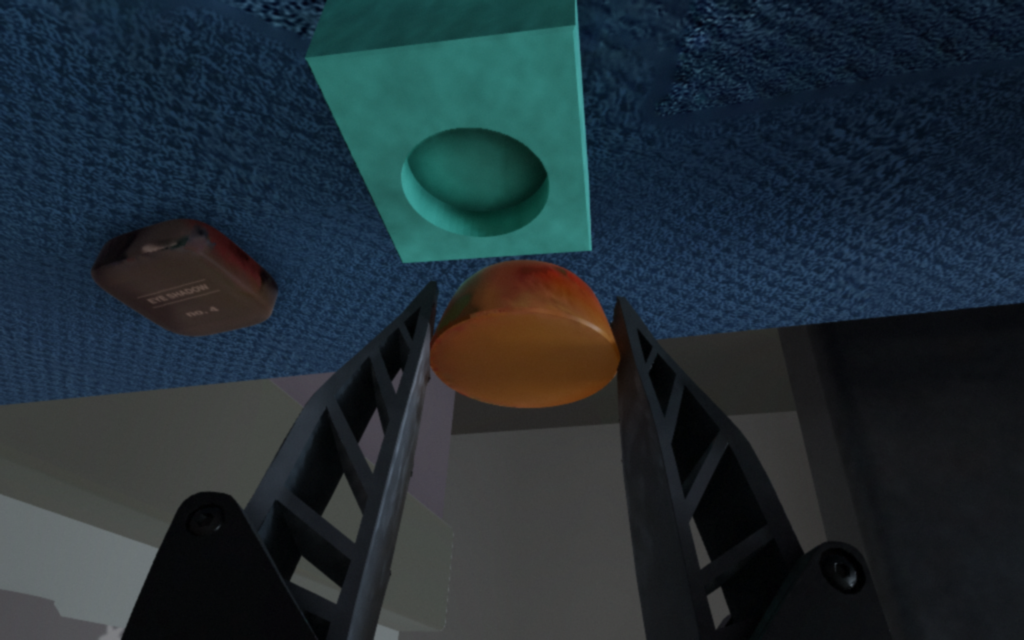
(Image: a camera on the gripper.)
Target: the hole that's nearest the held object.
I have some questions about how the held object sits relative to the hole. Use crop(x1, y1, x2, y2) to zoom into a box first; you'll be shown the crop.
crop(250, 0, 760, 510)
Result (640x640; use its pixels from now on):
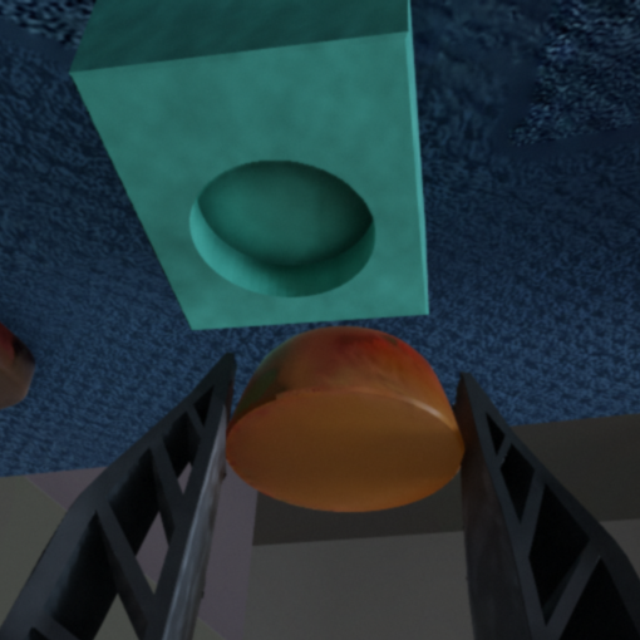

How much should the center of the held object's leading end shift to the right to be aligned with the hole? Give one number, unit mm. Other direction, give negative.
-14.0

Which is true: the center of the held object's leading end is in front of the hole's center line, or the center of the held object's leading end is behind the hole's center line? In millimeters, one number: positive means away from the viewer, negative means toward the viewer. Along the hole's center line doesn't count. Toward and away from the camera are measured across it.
-2.6

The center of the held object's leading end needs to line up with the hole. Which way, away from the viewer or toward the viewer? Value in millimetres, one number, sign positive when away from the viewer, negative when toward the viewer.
2.6

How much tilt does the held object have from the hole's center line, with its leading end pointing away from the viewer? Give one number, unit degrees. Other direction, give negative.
1

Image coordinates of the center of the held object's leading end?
(345, 378)

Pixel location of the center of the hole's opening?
(282, 235)

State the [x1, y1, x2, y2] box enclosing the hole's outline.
[190, 160, 375, 297]

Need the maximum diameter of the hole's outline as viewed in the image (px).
187

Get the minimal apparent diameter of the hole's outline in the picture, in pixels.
135

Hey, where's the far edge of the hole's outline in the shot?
(281, 297)

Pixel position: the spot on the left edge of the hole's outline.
(189, 228)

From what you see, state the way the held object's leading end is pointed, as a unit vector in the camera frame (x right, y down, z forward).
[0.04, -0.82, 0.57]

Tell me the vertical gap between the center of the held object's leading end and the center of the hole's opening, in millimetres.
37.0

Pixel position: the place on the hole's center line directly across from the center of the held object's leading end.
(267, 381)

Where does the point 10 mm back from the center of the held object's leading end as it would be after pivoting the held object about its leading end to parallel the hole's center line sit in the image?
(344, 426)

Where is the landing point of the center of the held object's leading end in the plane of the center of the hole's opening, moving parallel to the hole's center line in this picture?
(351, 231)
